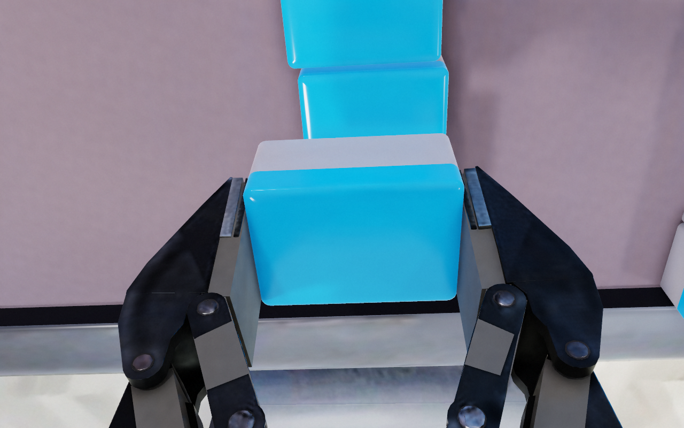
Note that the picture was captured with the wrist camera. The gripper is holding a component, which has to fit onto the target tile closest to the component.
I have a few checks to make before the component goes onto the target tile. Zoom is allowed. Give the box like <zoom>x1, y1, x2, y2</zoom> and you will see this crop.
<zoom>250, 20, 570, 340</zoom>
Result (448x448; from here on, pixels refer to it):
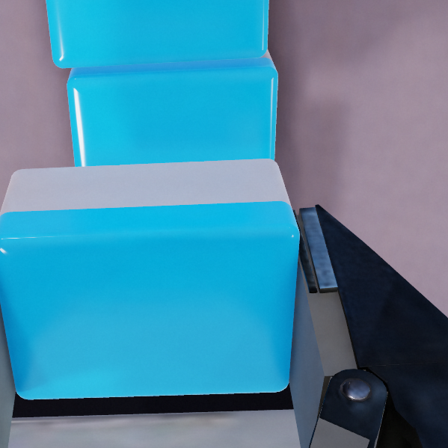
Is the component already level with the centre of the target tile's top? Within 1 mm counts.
no
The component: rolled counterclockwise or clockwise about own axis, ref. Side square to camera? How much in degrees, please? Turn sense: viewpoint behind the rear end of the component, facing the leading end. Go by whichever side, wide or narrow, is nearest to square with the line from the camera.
counterclockwise, 2°
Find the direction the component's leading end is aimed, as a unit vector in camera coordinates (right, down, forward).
[0.02, -0.55, 0.83]
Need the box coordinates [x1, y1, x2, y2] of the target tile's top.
[64, 68, 279, 212]
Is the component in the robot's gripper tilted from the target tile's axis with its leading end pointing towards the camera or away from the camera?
towards
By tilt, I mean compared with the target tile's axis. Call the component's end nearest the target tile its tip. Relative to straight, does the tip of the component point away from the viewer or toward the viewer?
toward
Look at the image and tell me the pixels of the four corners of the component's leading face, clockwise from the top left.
[9, 166], [278, 155], [270, 310], [33, 318]
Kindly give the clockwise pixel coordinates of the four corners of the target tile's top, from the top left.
[64, 77], [279, 68], [273, 205], [78, 212]
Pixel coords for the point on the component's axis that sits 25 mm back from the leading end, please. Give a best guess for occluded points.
[147, 316]
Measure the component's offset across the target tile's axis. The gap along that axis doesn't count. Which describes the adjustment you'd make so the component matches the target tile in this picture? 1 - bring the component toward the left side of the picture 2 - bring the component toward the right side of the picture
2
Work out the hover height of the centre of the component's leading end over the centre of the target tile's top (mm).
46.2 mm
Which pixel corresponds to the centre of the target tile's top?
[173, 144]
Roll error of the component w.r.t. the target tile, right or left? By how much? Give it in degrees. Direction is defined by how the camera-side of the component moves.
0°
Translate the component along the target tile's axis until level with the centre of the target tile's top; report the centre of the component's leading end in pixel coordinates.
[149, 152]
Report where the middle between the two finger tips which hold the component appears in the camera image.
[147, 264]
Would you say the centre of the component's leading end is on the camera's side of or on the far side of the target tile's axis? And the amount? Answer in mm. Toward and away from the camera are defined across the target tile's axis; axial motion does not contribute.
far side, 2.2 mm
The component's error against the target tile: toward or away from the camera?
Away
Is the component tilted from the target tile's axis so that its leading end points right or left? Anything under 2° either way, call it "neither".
neither
